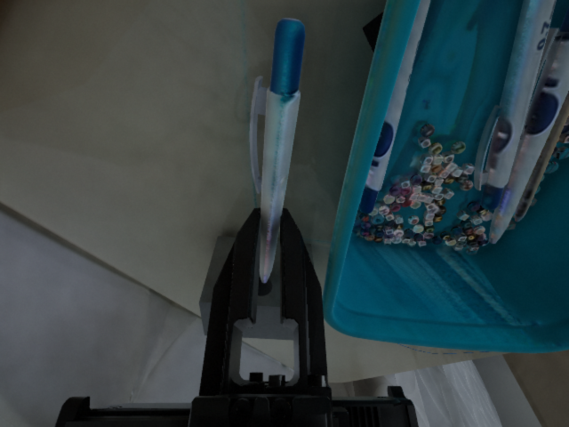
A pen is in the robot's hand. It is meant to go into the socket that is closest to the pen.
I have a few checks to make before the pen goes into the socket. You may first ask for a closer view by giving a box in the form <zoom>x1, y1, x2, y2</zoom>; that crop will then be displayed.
<zoom>210, 230, 310, 330</zoom>
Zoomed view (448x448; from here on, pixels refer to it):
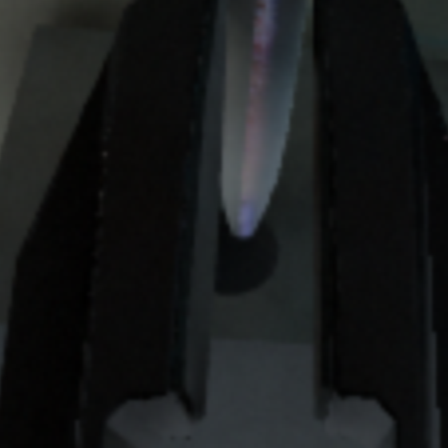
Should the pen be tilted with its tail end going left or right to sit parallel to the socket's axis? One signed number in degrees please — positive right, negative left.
+1
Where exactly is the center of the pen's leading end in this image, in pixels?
(242, 228)
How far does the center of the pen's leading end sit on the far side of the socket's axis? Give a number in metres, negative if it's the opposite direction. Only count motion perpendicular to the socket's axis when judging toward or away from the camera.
+0.0027
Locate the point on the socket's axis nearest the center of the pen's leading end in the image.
(230, 242)
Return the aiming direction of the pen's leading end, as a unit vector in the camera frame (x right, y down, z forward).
[-0.11, 0.70, 0.71]
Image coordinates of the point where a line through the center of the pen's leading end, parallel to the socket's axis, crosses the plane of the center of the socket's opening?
(241, 236)
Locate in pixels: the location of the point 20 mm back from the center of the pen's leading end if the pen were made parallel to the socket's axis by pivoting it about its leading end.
(252, 143)
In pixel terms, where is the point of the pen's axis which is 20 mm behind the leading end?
(249, 155)
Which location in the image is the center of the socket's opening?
(230, 250)
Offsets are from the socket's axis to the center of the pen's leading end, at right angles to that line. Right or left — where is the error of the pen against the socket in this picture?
Right
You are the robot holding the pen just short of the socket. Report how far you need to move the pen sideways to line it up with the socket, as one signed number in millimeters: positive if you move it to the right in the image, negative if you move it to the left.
-1.5 mm
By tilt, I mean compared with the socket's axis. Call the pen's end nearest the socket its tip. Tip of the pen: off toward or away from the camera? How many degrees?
Away, 6°
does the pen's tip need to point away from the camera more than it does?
no
